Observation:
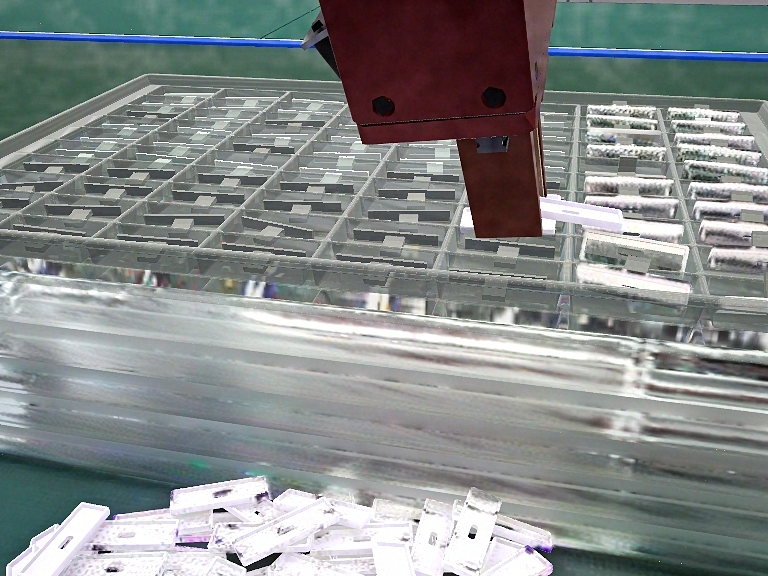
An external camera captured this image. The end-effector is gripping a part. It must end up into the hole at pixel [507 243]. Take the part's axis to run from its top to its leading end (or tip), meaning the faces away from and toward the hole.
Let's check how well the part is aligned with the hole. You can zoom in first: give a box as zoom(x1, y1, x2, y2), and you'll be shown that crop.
zoom(358, 20, 768, 430)
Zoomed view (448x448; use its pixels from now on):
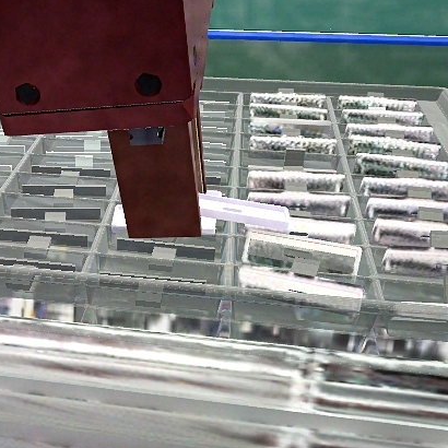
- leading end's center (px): [231, 214]
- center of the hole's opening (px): [162, 243]
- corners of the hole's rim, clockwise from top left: [106, 226], [227, 236], [225, 263], [96, 251]
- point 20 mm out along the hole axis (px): [166, 187]
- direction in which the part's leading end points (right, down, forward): [-0.09, 0.86, 0.51]
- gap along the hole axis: 9.9 mm
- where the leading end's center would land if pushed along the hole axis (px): [228, 241]

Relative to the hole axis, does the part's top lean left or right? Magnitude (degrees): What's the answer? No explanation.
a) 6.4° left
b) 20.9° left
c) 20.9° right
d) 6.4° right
d

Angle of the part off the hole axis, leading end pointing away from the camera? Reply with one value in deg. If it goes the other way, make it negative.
1.2

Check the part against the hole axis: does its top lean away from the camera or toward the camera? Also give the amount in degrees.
1.2° toward

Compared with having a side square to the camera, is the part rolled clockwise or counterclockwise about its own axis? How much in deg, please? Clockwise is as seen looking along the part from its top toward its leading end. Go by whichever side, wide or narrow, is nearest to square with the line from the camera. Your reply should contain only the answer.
5.6° counterclockwise

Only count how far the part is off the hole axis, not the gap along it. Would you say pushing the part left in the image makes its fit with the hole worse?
No

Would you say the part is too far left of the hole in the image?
No

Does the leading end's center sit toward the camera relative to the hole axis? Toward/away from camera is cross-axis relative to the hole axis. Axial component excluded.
no

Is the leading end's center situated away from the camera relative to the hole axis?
yes
